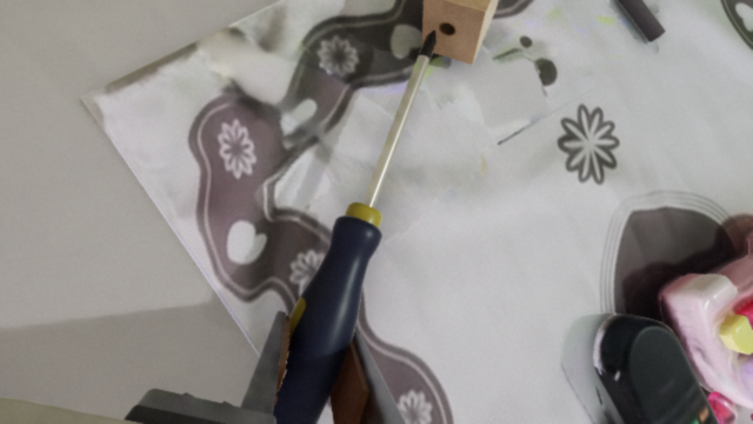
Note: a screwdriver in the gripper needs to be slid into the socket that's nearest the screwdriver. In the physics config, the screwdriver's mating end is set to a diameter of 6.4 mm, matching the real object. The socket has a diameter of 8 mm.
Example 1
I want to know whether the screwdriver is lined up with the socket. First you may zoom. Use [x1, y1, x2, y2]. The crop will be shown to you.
[370, 0, 490, 120]
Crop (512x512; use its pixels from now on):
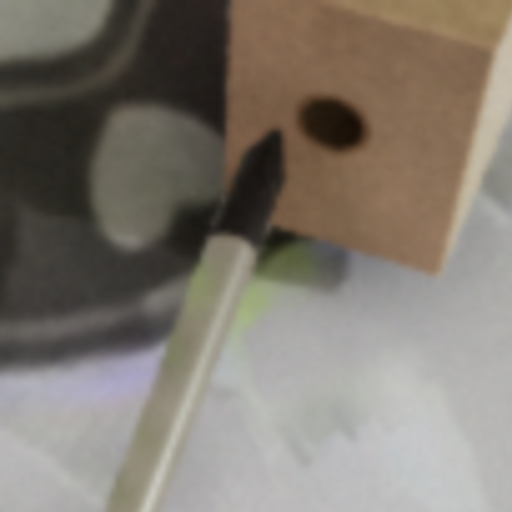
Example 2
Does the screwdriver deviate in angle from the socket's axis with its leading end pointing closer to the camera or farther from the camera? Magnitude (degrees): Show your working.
Leading end at (276, 133)
50 mm back along its center line: (138, 494)
If it were straight, that would be at (116, 488)
The difference has a component of 3.2 px closer to the camera
At about 3.8 px/mm, that's 3.2 / 3.8 = 0.8 mm
Its tail end leans asin(0.8 / 50) = 1° that way, so its leading end points farther from the camera
Final answer: 1 deg farther
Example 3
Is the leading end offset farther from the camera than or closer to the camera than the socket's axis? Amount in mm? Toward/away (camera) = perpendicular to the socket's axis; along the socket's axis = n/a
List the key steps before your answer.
Leading end at (276, 133), socket at (332, 124)
Gap along the axis ≈ 6.4 mm
Pushed straight in, it lands at (295, 90)
Its miss has a component of 15.1 px closer to the camera
Scale that way ≈ 5.76 px/mm
Offset = 15.1 / 5.76 = 2.6 mm
Final answer: 2.6 mm closer
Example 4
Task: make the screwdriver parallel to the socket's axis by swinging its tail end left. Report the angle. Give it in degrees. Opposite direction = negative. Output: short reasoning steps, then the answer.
Leading end at (276, 133)
50 mm back along its center line: (138, 494)
If it were straight, that would be at (116, 488)
The difference has a component of 22.9 px right
At about 8.73 px/mm, that's 22.9 / 8.73 = 2.6 mm
Its tail end leans asin(2.6 / 50) = 3° that way, so its leading end points left
Final answer: 3
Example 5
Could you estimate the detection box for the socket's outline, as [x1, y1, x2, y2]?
[301, 99, 363, 148]
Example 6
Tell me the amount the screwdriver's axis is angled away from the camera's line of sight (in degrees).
52
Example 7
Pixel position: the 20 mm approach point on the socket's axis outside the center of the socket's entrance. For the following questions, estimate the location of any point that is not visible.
(272, 259)
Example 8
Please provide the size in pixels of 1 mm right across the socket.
8.1
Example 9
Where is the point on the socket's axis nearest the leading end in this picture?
(313, 167)
